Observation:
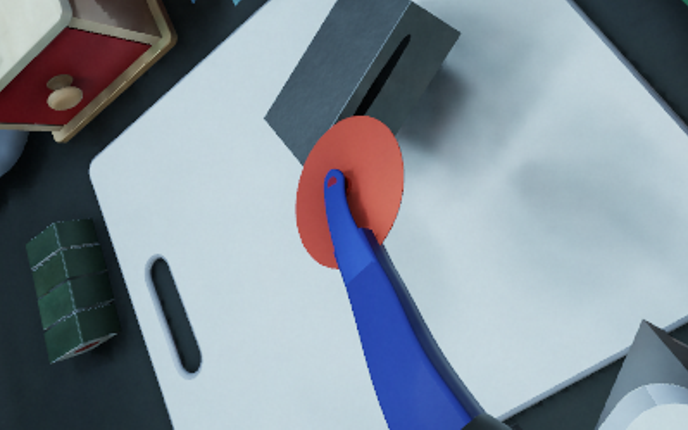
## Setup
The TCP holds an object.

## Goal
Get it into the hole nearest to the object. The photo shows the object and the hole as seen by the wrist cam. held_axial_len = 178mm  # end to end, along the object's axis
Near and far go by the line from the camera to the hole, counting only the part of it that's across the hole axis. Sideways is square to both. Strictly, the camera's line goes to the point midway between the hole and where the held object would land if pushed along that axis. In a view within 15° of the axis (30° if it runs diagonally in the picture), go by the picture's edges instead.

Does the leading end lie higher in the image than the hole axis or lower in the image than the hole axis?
Lower

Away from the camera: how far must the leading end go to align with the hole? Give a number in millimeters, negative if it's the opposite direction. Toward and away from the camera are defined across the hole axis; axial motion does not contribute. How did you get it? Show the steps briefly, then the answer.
Leading end at (320, 138), hole at (374, 91)
Gap along the axis ≈ 3.5 mm
Pushed straight in, it lands at (316, 134)
Its miss has a component of 12.6 px toward the camera
Scale that way ≈ 1.49 px/mm
Offset = 12.6 / 1.49 = 8.5 mm
=> 8.5

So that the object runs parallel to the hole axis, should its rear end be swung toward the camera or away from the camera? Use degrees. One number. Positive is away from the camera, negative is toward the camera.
2

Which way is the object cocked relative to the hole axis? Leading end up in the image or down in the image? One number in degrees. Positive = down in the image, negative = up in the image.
-11

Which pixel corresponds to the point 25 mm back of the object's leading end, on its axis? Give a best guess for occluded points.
(341, 178)

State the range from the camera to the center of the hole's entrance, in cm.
27.5 cm

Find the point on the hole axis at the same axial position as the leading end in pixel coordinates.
(378, 94)

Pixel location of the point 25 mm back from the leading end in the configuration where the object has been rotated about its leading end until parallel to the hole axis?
(350, 172)
